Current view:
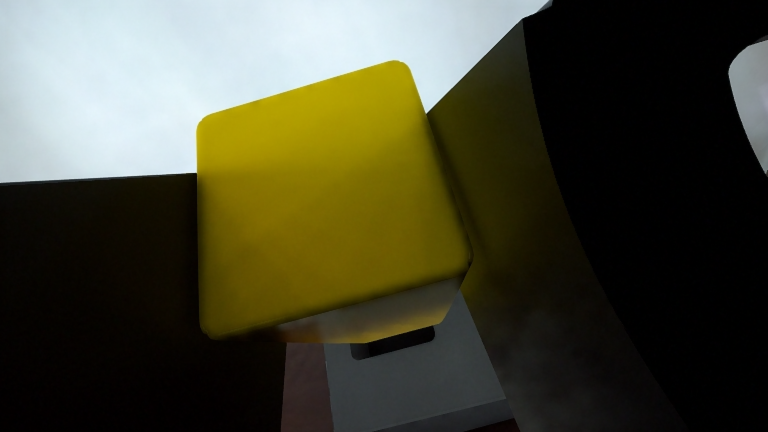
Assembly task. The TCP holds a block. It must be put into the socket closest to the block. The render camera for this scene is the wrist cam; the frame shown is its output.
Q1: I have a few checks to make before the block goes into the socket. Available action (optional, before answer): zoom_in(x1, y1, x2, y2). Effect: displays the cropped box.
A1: zoom_in(120, 10, 540, 430)
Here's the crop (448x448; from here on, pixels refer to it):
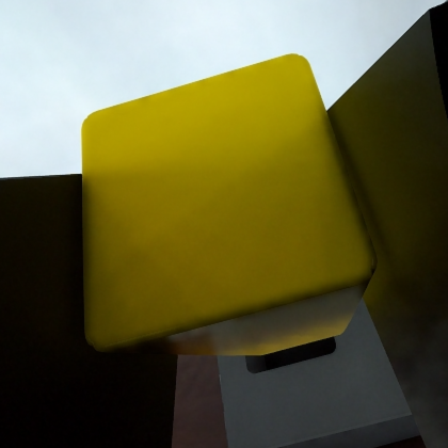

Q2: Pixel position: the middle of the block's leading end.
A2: (289, 298)

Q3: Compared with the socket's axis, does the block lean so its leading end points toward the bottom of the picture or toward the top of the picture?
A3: Up

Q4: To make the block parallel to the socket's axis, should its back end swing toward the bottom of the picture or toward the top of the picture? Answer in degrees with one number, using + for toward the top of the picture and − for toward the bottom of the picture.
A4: 8

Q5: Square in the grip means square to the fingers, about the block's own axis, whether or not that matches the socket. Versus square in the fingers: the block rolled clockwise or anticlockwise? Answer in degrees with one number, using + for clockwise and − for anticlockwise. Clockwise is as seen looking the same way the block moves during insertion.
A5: -1

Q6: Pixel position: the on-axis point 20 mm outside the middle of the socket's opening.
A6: (270, 302)

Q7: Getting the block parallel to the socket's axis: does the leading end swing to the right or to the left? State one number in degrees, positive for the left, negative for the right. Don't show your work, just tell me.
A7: -4

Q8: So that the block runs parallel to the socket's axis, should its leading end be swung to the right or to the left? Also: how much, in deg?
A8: 4° right

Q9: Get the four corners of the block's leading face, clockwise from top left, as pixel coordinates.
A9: (237, 267), (320, 244), (347, 333), (255, 357)

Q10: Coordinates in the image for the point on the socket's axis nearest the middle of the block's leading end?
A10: (266, 296)

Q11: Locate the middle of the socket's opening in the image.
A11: (282, 317)

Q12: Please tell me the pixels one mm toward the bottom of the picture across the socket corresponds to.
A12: 2.7

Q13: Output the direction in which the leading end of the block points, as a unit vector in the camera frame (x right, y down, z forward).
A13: [0.12, 0.35, 0.93]

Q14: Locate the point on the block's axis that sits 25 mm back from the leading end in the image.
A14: (279, 282)

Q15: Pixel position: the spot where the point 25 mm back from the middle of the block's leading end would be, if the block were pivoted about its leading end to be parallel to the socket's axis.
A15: (271, 269)

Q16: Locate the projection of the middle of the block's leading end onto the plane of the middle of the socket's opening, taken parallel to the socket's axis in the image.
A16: (302, 319)

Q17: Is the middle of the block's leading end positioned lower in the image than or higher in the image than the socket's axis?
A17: Lower

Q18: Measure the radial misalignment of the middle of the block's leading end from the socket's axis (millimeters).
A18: 7.4

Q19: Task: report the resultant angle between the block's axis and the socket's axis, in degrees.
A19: 9
